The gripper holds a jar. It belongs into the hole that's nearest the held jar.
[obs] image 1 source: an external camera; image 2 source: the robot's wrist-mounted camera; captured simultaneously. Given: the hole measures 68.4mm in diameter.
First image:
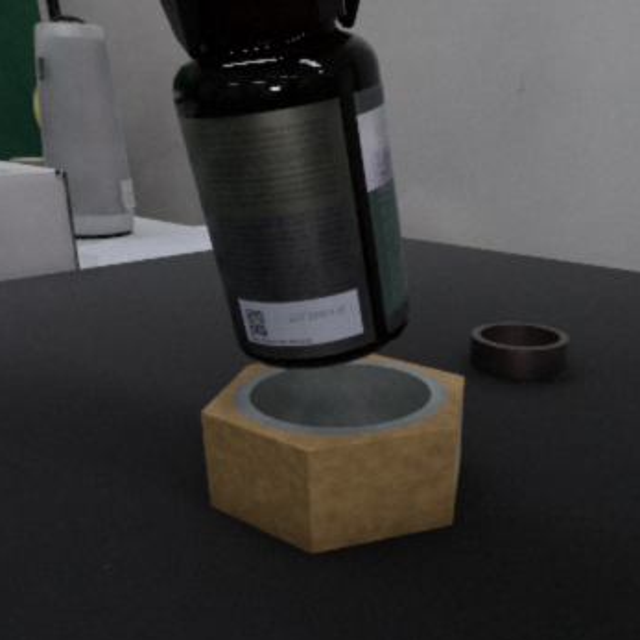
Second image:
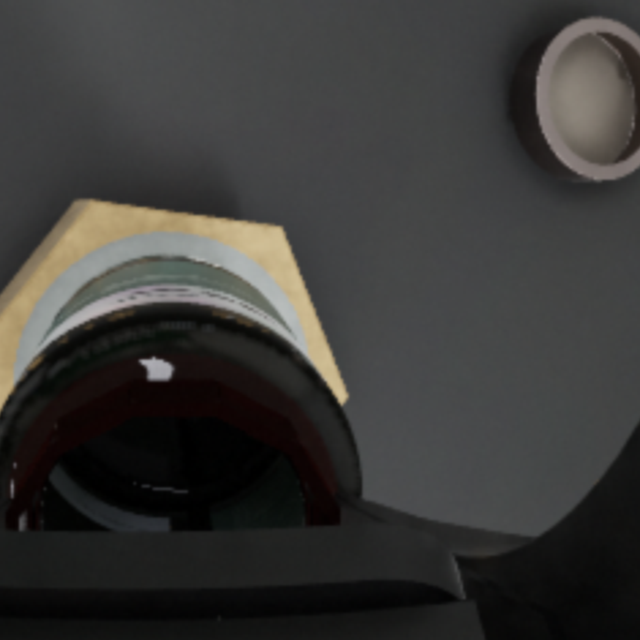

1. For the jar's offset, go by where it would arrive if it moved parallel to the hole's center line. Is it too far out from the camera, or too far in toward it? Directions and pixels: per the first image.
Too far out from the camera, 2 mm.

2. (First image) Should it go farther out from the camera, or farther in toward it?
Farther in toward the camera, 2 mm.

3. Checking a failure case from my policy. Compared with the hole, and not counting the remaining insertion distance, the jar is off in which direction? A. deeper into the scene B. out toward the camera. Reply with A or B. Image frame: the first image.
A

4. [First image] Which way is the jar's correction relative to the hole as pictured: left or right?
Right

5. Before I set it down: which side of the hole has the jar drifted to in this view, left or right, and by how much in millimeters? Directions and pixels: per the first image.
Left, 5 millimeters

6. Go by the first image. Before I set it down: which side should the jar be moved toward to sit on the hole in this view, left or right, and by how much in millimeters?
Right, 5 millimeters

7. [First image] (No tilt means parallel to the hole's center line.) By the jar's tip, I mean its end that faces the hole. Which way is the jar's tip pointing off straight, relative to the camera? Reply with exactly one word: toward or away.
away

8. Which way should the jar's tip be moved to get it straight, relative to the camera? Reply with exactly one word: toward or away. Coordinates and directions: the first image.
toward

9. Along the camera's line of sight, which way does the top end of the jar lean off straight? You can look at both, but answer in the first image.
Toward the camera

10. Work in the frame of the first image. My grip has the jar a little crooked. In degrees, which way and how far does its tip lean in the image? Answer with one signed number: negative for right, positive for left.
-9°

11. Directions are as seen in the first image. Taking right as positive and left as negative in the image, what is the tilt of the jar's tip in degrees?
9°
